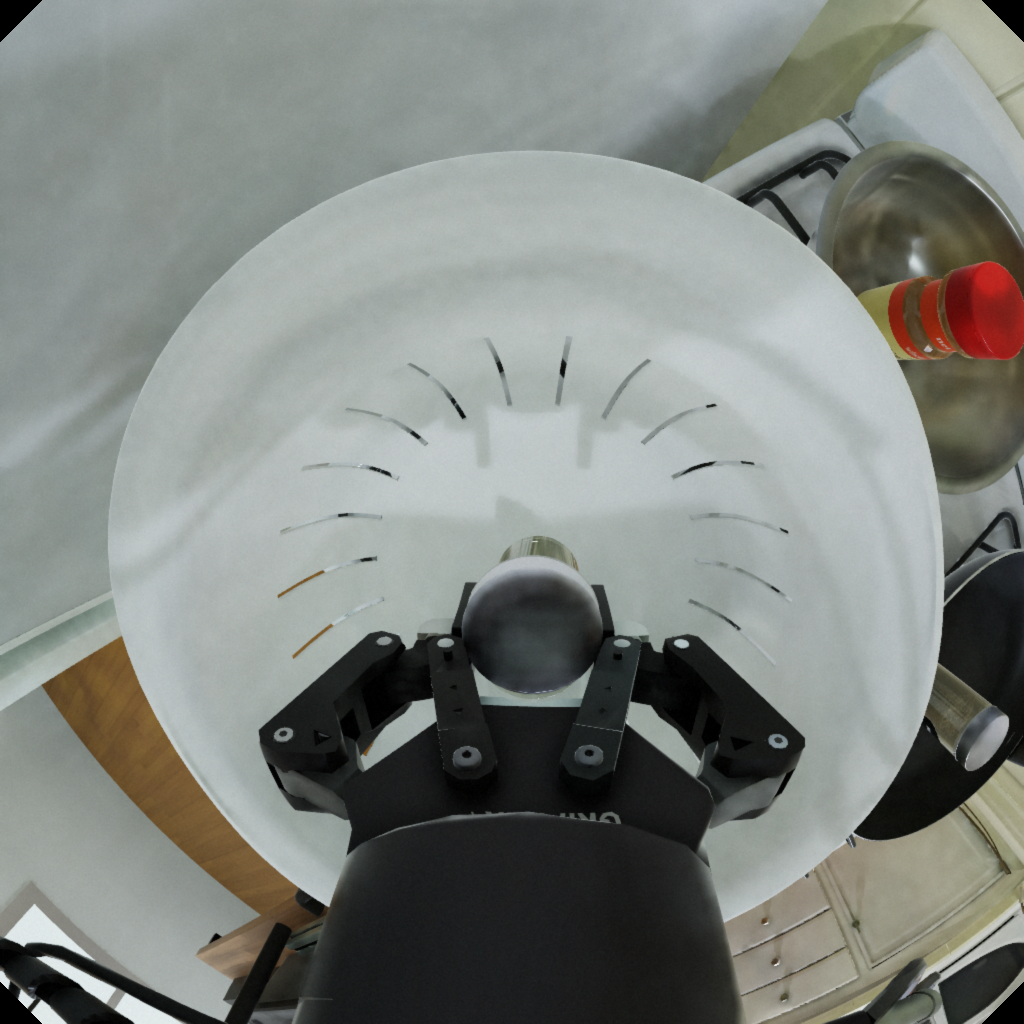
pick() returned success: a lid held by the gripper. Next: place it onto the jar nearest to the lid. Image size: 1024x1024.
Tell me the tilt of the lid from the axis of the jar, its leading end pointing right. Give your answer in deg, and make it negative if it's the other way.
0

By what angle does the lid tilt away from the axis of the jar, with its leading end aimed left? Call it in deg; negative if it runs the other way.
0

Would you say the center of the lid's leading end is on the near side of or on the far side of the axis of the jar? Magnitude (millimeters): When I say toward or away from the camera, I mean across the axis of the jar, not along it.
Near side, 16.2 mm

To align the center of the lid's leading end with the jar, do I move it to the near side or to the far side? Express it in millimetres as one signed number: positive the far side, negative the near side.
+16.2
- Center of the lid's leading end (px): (532, 618)
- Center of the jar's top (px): (532, 655)
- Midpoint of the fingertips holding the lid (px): (534, 601)
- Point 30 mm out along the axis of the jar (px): (529, 702)
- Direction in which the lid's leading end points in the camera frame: [0.06, -0.18, 0.98]

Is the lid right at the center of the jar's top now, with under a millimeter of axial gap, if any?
No
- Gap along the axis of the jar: 3.5 mm
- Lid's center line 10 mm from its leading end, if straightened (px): (531, 631)
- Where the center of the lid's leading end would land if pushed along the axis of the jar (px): (533, 614)
